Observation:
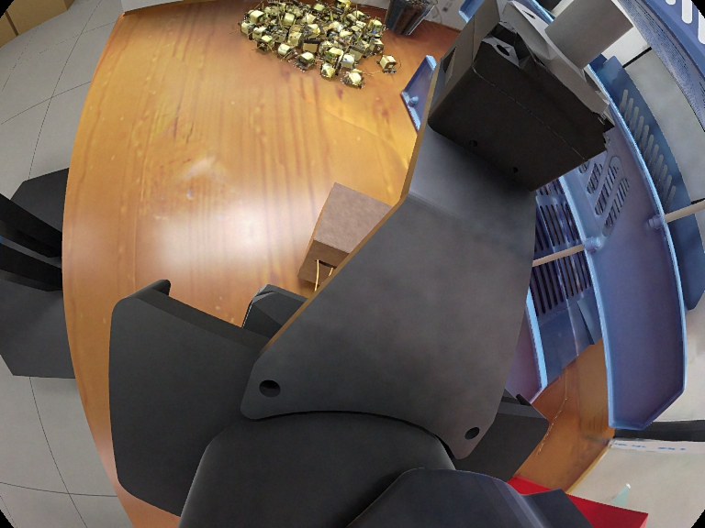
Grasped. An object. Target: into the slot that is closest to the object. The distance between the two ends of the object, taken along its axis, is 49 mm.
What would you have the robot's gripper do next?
Tilt the object's rear end 6 degrees away from the camera, pivoting on its leading end. Then push it straight in.

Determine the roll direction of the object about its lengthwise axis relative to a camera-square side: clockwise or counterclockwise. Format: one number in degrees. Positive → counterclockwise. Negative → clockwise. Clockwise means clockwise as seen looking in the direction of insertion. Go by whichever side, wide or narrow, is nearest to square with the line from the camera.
-23

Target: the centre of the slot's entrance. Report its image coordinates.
(334, 267)

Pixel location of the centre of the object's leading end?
(334, 268)

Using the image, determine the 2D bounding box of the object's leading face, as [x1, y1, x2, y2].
[317, 259, 349, 277]

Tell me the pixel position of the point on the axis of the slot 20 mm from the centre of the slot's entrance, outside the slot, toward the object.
(325, 297)

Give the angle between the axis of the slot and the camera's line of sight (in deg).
61

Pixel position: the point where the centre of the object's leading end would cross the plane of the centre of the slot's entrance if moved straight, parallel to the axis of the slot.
(334, 267)
